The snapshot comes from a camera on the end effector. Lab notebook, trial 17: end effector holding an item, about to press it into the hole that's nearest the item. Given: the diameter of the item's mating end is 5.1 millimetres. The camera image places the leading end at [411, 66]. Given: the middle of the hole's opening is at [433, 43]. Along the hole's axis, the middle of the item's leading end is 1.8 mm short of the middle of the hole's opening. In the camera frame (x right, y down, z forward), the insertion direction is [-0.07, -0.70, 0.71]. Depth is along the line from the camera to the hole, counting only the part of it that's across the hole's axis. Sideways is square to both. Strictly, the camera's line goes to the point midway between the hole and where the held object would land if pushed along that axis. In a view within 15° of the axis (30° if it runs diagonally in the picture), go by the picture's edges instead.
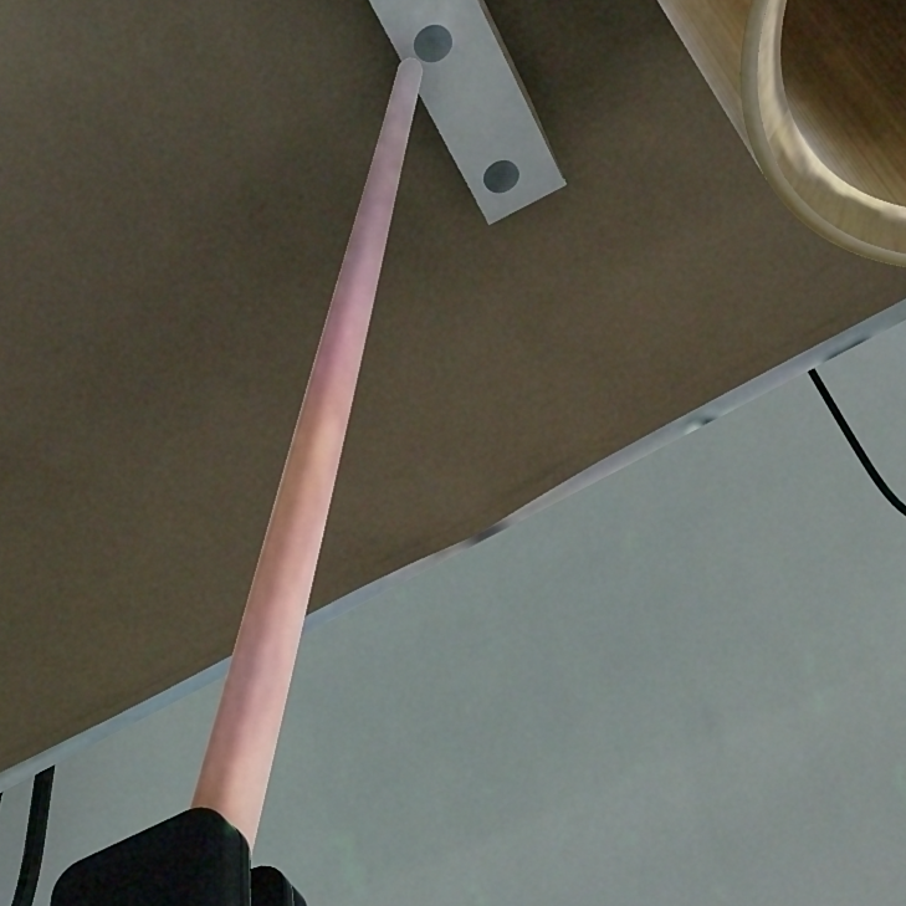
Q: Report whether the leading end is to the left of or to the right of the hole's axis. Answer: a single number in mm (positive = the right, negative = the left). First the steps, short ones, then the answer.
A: Leading end at [411, 66], hole at [433, 43]
Gap along the axis ≈ 1.8 mm
Pushed straight in, it lands at [410, 62]
Its miss has a component of 27.3 px to the left
Scale that way ≈ 5.26 px/mm
Offset = 27.3 / 5.26 = 5.2 mm
So: -5.2

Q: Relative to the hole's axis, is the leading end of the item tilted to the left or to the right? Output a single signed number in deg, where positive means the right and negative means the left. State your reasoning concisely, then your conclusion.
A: Leading end at [411, 66]
50 mm back along its center line: [377, 201]
If it were straight, that would be at [451, 196]
The difference has a component of 71.6 px to the left
At about 5.96 px/mm, that's 71.6 / 5.96 = 12.0 mm
Its rear end leans asin(12.0 / 50) = 14° that way, so its leading end points to the right
So: 14

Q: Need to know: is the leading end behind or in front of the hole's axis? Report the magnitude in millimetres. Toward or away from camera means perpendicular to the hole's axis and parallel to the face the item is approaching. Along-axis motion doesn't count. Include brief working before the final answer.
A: Leading end at [411, 66], hole at [433, 43]
Gap along the axis ≈ 1.8 mm
Pushed straight in, it lands at [410, 62]
Its miss has a component of 8.8 px away from the viewer
Scale that way ≈ 4.85 px/mm
Offset = 8.8 / 4.85 = 1.8 mm
So: 1.8 mm behind
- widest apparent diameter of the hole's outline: 40 px
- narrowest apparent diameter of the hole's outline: 36 px
